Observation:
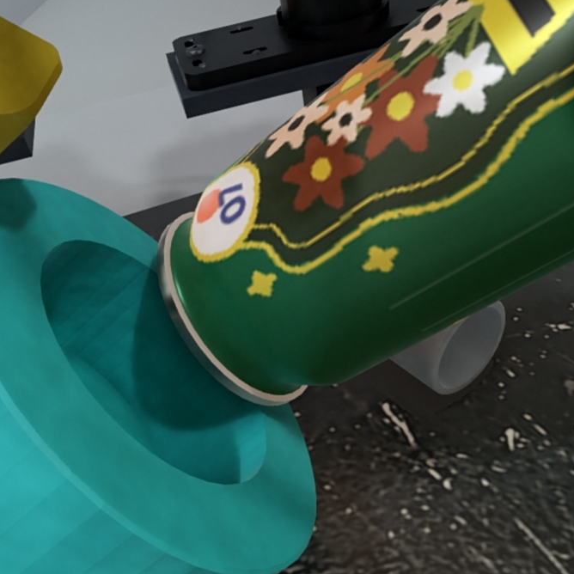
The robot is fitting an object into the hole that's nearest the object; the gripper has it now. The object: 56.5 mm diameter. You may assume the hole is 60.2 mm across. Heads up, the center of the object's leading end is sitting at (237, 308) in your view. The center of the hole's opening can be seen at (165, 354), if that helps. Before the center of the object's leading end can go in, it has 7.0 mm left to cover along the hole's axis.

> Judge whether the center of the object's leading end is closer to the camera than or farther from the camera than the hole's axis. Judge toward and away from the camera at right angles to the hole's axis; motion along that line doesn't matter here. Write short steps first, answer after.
Leading end at (237, 308), hole at (165, 354)
Gap along the axis ≈ 7.0 mm
Pushed straight in, it lands at (217, 325)
Its miss has a component of 57.2 px farther from the camera
Scale that way ≈ 1.73 px/mm
Offset = 57.2 / 1.73 = 33.1 mm
Answer: farther

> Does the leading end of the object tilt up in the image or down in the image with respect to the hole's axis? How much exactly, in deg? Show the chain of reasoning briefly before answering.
Leading end at (237, 308)
50 mm back along its center line: (404, 199)
If it were straight, that would be at (394, 174)
The difference has a component of 24.4 px down in the image
At about 4.5 px/mm, that's 24.4 / 4.5 = 5.4 mm
Its tail end leans asin(5.4 / 50) = 6° that way, so its leading end points up in the image
Answer: 6° up

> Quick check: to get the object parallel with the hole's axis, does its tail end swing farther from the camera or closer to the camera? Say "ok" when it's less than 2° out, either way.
farther
